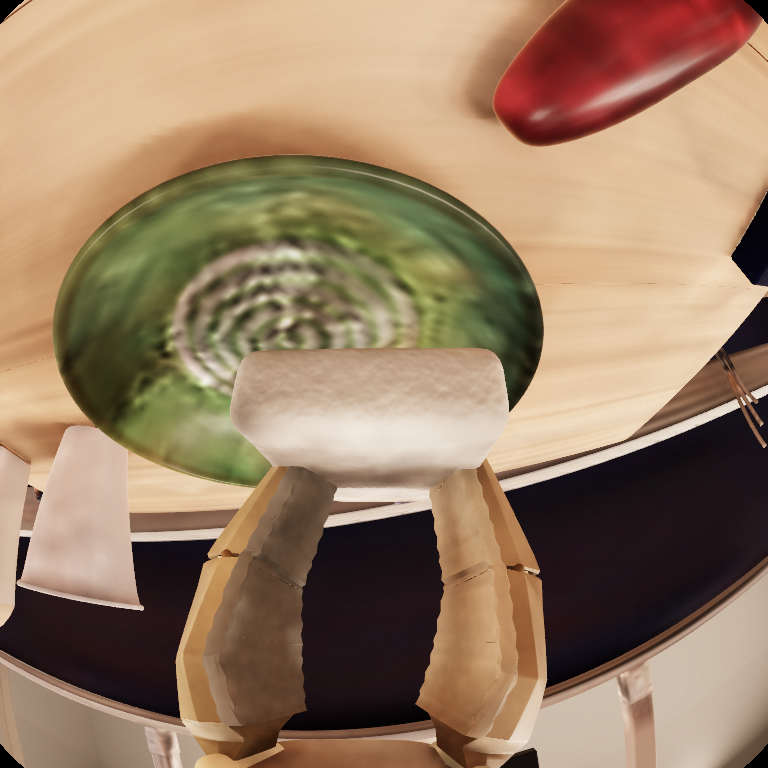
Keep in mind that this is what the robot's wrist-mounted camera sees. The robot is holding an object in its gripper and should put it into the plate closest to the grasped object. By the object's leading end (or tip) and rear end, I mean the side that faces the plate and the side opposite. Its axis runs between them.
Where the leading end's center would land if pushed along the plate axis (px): (367, 386)
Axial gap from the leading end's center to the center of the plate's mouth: 15.8 mm
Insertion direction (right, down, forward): [-0.16, -0.82, 0.55]
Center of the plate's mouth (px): (295, 410)
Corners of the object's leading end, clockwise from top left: (233, 346), (504, 342), (446, 458), (313, 459)
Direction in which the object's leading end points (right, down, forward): [0.00, -0.89, 0.45]

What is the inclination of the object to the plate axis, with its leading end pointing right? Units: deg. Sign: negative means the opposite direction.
8

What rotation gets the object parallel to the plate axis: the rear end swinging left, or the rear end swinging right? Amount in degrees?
8° right

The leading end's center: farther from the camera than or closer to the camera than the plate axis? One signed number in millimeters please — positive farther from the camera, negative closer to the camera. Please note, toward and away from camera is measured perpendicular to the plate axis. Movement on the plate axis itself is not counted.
-12.9

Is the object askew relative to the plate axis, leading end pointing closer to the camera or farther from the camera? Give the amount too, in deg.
8° closer
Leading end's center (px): (373, 422)
